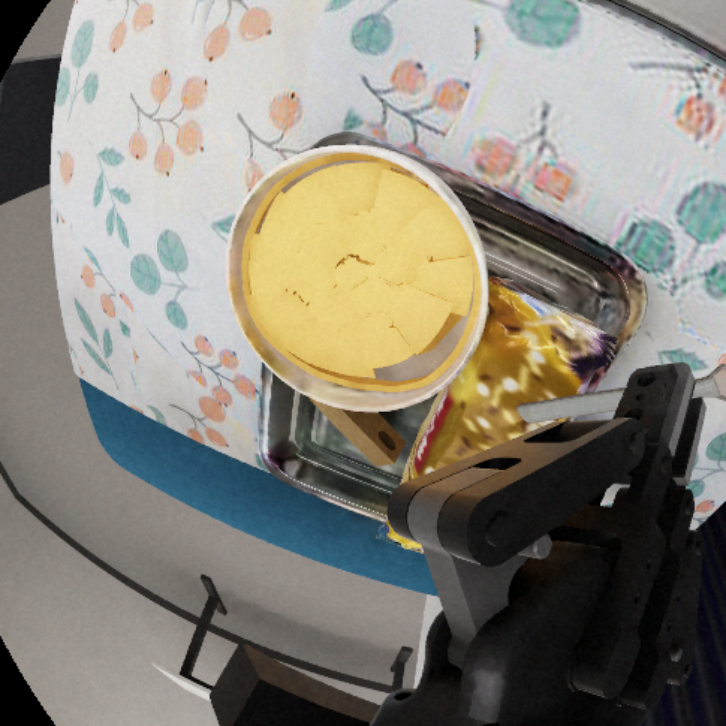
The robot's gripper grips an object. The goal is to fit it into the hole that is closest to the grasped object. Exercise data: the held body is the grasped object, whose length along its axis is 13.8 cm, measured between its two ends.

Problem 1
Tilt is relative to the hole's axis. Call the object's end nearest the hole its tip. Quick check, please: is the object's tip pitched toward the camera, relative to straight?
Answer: No
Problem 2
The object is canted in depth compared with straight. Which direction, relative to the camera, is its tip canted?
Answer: Away from the camera
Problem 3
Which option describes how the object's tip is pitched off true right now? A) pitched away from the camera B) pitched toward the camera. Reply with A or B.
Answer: A
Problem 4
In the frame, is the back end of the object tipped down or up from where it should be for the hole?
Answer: down
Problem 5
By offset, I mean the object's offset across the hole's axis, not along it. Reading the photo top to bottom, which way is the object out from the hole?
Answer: Toward the bottom
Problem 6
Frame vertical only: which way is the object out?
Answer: Toward the bottom
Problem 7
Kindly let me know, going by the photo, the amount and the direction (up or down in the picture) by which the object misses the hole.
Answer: Down, 2 mm
